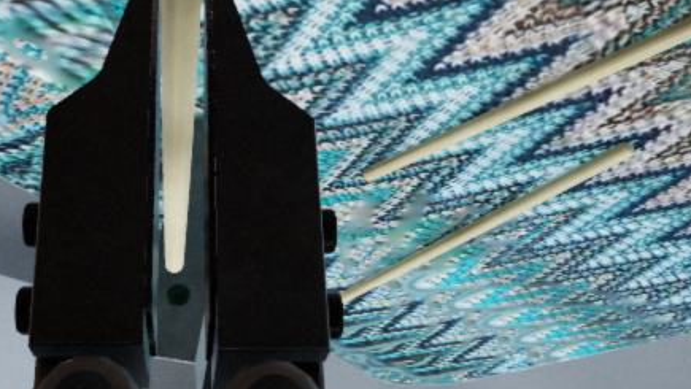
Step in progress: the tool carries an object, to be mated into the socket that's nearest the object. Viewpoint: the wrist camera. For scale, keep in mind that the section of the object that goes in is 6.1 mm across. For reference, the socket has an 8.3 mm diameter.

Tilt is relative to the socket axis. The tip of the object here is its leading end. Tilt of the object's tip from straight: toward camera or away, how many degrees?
Away, 12°

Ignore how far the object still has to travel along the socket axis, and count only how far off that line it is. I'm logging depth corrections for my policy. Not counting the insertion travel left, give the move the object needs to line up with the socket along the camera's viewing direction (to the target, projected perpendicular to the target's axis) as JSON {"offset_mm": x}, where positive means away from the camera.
{"offset_mm": 2.1}

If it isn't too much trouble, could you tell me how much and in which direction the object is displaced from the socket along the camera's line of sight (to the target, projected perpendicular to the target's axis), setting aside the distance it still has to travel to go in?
2.1 mm toward the camera

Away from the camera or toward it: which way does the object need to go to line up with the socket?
away

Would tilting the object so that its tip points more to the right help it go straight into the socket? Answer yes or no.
yes

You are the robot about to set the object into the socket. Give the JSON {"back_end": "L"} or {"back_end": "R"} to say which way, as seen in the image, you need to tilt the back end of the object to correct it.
{"back_end": "L"}

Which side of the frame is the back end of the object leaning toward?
Right
